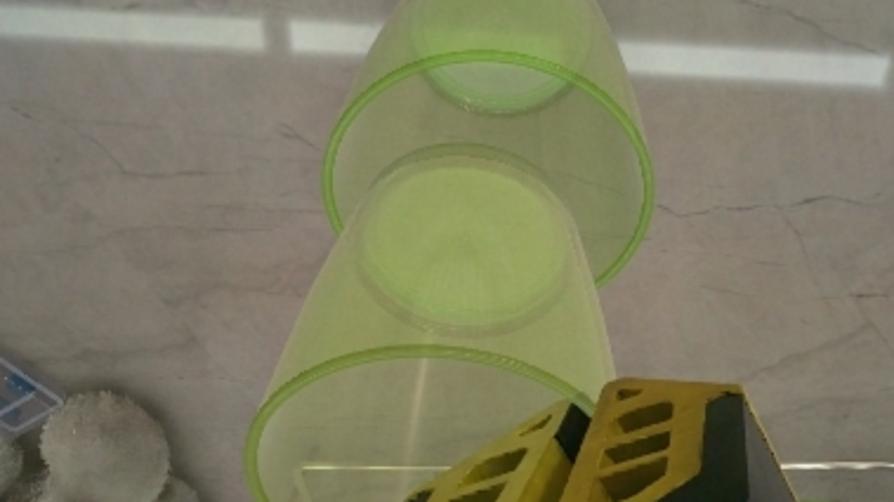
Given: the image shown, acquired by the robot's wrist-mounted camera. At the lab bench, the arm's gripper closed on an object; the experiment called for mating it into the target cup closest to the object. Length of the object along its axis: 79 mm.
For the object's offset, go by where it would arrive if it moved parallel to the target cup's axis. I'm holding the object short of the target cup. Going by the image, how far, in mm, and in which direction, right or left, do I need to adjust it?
4.5 mm, right

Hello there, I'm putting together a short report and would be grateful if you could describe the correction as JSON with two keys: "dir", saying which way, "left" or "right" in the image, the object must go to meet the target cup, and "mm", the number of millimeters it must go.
{"dir": "right", "mm": 4.5}

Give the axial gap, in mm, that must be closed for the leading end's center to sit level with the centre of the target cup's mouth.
8.7 mm

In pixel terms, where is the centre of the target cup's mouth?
[487, 202]

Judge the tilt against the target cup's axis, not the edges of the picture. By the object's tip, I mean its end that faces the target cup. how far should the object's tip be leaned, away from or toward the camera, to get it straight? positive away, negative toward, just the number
-2°

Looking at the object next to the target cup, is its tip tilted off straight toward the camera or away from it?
Its tip is tilted off away from the camera.

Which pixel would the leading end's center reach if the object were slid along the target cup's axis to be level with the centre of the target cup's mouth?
[468, 210]

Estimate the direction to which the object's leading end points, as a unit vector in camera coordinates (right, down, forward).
[0.05, -0.67, 0.74]

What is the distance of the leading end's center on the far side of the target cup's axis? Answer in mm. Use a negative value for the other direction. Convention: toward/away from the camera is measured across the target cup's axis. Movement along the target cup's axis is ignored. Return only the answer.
3.2

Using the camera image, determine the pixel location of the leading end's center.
[466, 232]

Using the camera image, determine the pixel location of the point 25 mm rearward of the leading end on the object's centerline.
[458, 299]

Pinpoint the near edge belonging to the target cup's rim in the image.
[501, 62]
